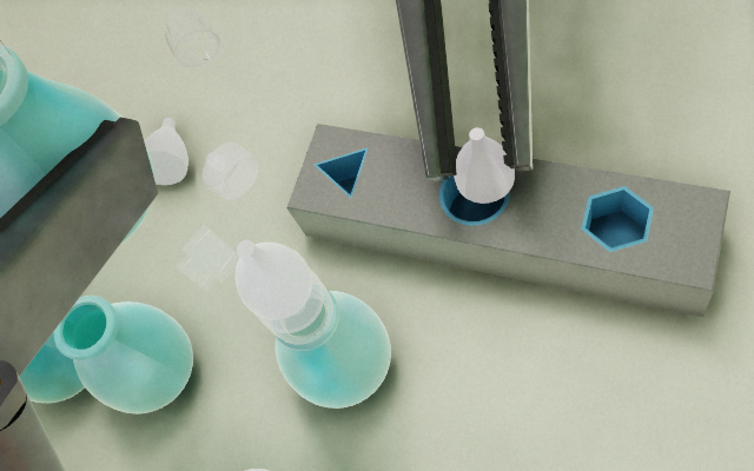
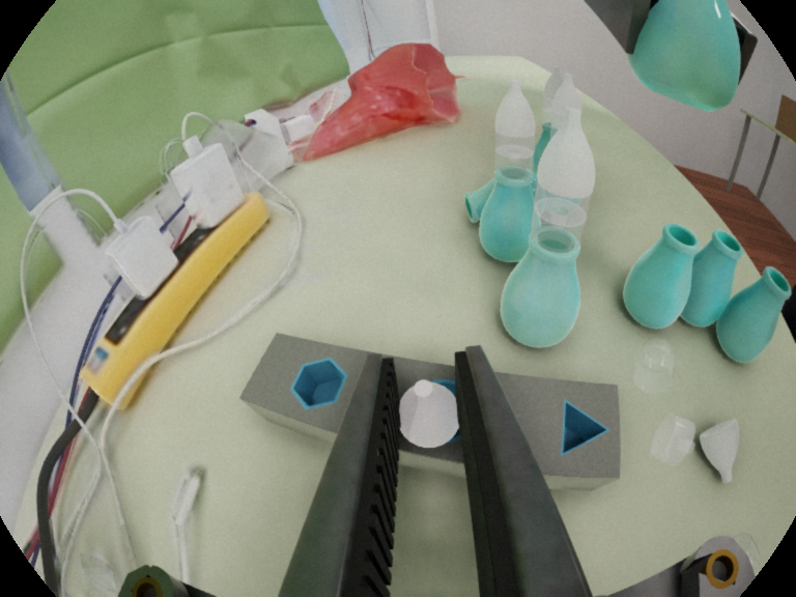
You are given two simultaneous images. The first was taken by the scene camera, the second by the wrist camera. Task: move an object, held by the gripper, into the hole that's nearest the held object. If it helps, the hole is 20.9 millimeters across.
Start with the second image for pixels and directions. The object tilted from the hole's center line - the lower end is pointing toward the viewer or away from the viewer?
Away
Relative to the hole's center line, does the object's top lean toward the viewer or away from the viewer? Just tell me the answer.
Toward
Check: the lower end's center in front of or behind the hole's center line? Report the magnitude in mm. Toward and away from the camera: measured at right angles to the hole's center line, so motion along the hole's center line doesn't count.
In front, 3.5 mm
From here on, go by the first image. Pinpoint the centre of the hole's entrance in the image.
[474, 193]
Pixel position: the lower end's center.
[485, 178]
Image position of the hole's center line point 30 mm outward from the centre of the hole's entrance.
[463, 149]
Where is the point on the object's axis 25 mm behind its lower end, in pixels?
[477, 136]
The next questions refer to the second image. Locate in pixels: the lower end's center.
[429, 418]
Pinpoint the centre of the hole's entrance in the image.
[441, 410]
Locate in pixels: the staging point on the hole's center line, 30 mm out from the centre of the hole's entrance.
[438, 364]
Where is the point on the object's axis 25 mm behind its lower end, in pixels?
[423, 389]
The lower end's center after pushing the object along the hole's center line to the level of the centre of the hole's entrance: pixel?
[430, 421]
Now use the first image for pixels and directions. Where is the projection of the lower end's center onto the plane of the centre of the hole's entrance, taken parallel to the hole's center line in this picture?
[486, 181]
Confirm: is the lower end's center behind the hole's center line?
Yes
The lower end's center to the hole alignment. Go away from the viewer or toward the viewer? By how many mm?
Toward, 3.1 mm
